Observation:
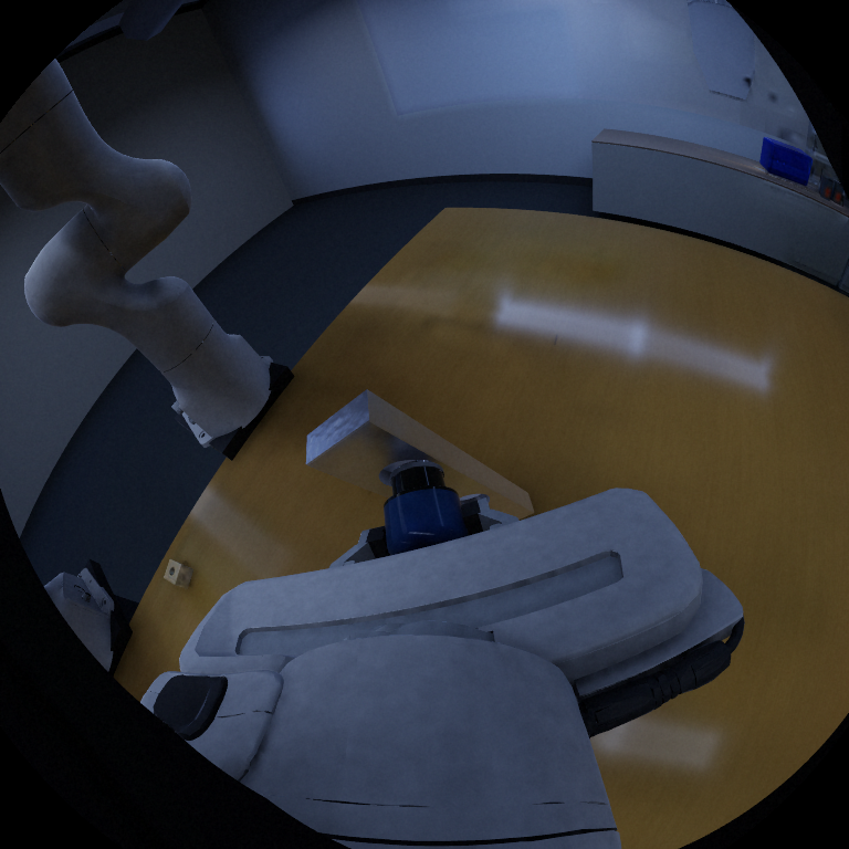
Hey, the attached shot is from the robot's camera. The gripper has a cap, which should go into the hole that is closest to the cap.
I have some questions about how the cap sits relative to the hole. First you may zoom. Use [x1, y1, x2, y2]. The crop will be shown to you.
[330, 390, 510, 570]
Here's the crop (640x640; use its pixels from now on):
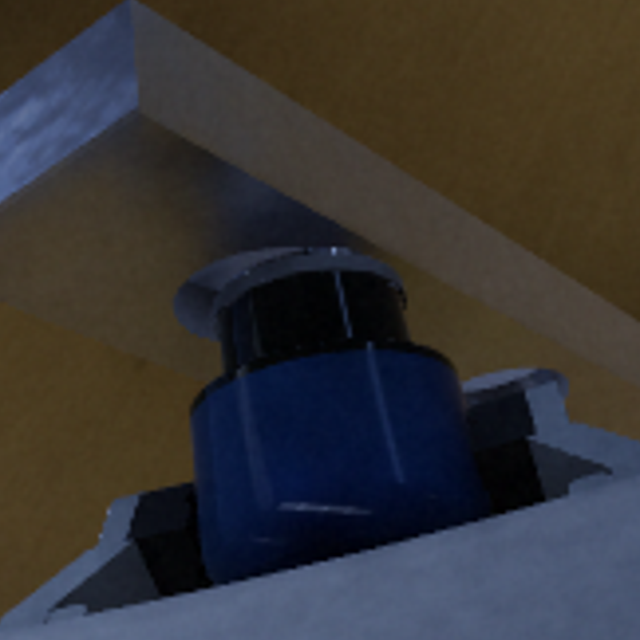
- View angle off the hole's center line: 60°
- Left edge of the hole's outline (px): (173, 312)
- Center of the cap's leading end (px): (306, 293)
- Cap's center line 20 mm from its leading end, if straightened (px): (325, 401)
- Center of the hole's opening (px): (266, 299)
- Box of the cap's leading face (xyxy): [217, 246, 395, 334]
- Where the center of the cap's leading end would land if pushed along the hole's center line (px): (301, 261)
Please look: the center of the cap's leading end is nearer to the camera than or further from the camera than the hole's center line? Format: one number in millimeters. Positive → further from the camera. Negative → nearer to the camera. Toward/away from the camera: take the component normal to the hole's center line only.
-10.7
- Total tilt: 1°
